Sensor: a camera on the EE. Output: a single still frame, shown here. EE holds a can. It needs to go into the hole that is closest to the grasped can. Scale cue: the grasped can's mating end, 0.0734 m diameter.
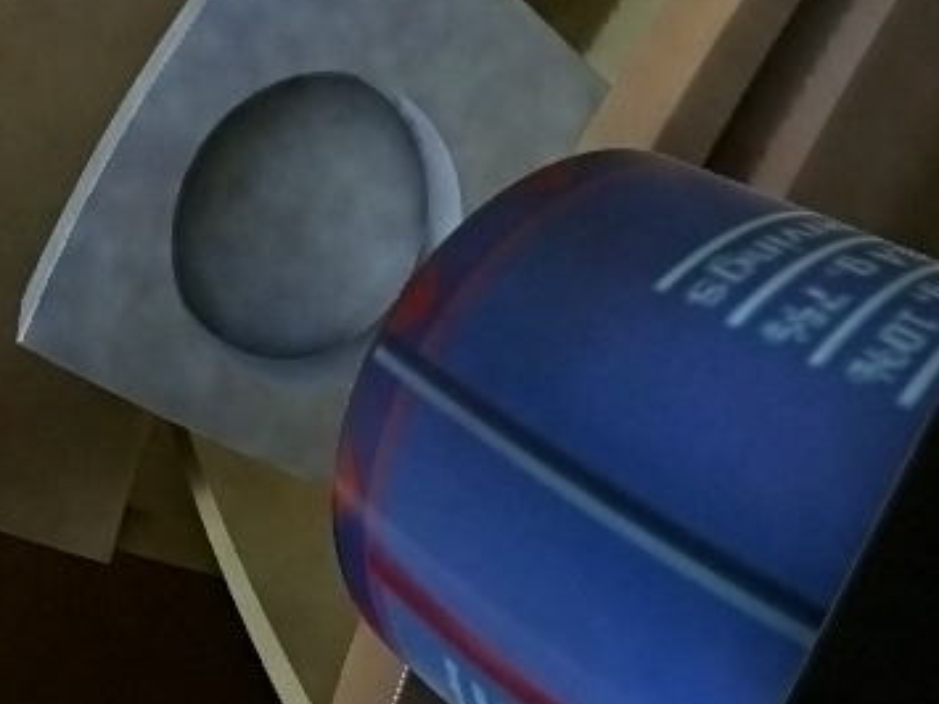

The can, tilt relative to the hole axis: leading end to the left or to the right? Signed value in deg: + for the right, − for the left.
-10

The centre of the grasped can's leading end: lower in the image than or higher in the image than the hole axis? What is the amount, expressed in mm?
0.3 mm higher

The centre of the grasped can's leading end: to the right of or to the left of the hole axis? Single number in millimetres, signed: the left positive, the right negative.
-0.7

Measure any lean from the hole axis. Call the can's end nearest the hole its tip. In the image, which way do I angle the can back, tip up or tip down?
Tip down

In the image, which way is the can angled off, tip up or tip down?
Tip up

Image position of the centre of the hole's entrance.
(322, 236)

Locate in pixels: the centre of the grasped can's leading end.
(566, 424)

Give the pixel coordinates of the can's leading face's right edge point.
(735, 296)

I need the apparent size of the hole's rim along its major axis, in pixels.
324

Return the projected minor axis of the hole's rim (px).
283

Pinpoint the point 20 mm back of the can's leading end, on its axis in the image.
(683, 496)

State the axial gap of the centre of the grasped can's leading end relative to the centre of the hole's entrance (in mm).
112.8

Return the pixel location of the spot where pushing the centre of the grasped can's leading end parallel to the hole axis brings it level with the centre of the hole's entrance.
(325, 234)
